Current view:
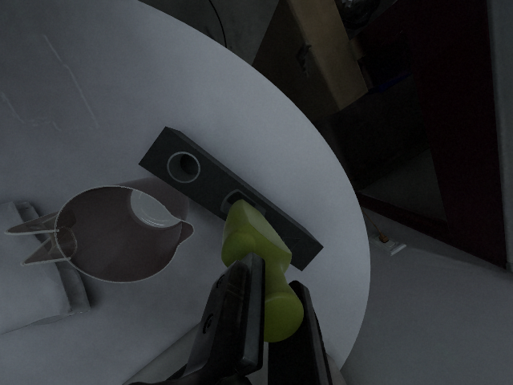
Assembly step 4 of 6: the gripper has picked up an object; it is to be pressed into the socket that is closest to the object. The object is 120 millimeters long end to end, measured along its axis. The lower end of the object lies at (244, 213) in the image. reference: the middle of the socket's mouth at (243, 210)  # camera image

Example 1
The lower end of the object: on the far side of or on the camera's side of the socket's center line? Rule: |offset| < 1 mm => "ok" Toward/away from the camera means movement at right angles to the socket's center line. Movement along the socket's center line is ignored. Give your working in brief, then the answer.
Leading end at (244, 213), socket at (243, 210)
Gap along the axis ≈ 1.2 mm
Pushed straight in, it lands at (244, 213)
Its miss has a component of 3.2 px away from the camera
Scale that way ≈ 0.88 px/mm
Offset = 3.2 / 0.88 = 3.6 mm
Final answer: Far side
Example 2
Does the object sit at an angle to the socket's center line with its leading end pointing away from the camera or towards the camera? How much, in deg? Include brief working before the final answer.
If it were straight, the object would be seen about 23° from end-on
It's seen about 20° from end-on
Its back end leans 23 - 20 = 3° towards the camera, so its leading end points away from the camera
Final answer: Away, 3 degrees
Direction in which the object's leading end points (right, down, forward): [-0.17, -0.20, 0.96]
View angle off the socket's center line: 22 degrees
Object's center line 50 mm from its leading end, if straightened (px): (252, 238)
